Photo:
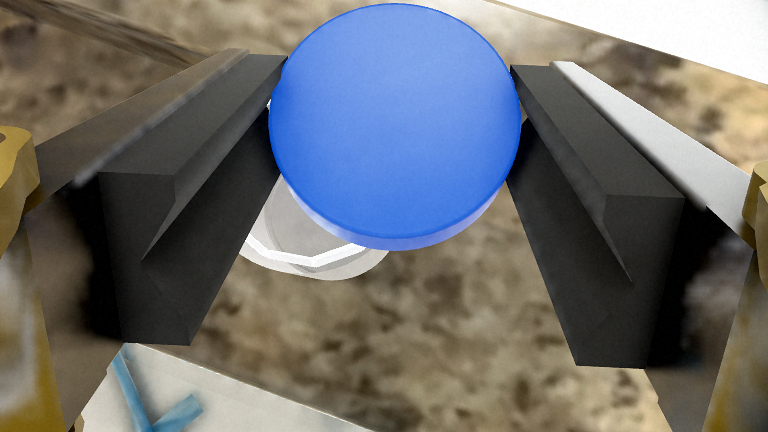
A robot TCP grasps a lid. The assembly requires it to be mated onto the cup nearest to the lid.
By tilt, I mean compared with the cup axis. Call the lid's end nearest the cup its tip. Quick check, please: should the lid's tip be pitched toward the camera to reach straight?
No
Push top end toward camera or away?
toward
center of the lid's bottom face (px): (394, 135)
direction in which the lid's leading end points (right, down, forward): [0.01, 0.25, 0.97]
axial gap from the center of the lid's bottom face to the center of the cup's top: 7.1 mm
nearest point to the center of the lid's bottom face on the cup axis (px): (300, 158)
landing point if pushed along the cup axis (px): (394, 145)
